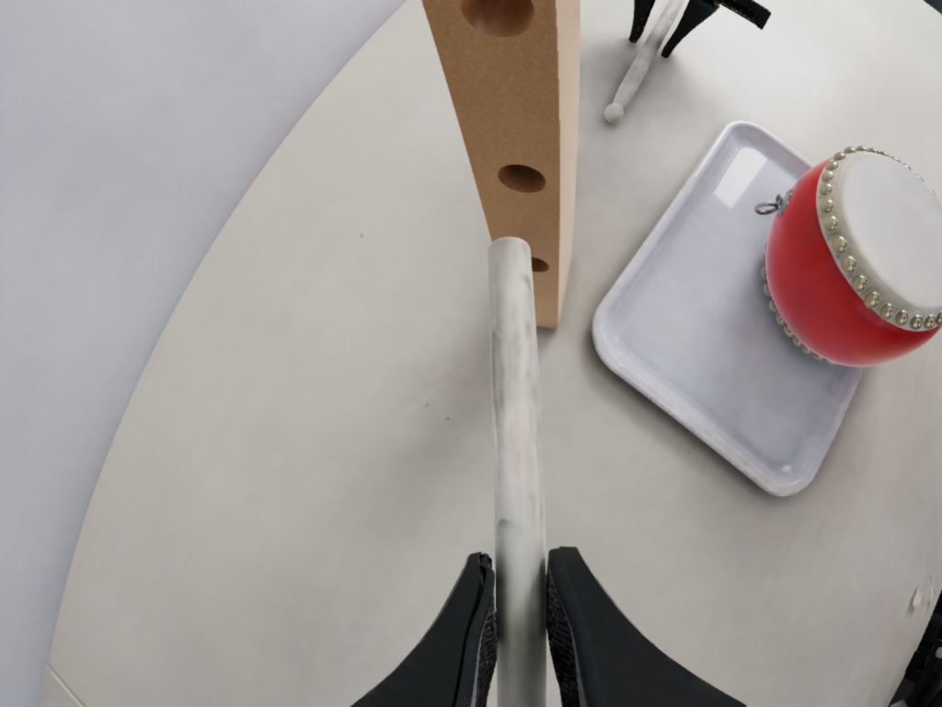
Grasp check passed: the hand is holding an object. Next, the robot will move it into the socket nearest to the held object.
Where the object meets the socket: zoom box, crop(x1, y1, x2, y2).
crop(360, 110, 690, 440)
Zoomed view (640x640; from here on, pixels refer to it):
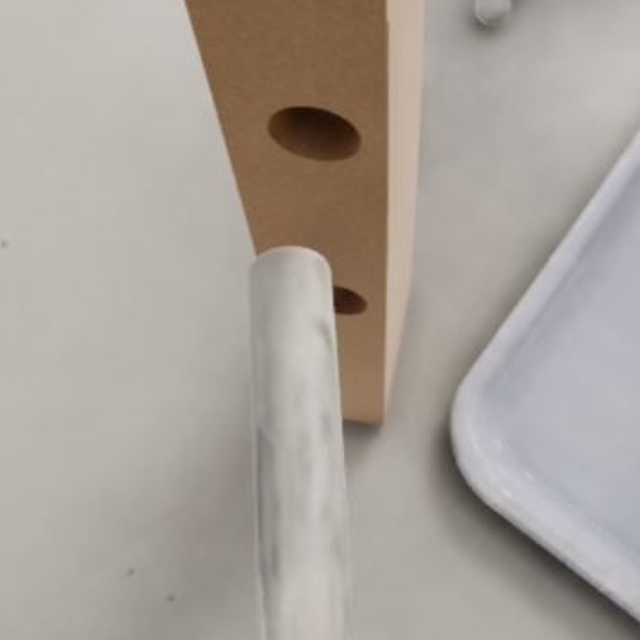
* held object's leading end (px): (288, 261)
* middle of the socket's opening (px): (314, 134)
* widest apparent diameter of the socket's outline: 96 px
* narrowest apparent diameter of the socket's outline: 51 px
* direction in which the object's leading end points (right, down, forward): [-0.01, -0.95, 0.30]
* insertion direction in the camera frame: [0.24, -0.95, 0.20]
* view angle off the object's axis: 60°
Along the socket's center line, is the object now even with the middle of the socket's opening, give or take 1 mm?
no
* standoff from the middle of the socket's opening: 21.1 mm
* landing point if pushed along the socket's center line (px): (312, 161)
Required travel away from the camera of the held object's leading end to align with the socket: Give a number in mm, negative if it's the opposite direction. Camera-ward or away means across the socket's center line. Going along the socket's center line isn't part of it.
-9.1
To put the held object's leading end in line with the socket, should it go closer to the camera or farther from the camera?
closer
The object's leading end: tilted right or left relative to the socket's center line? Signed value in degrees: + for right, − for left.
-14
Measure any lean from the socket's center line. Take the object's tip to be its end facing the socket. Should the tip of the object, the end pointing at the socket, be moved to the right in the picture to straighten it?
Yes
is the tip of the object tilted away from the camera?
yes
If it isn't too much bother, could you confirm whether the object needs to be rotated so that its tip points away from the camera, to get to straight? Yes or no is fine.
No
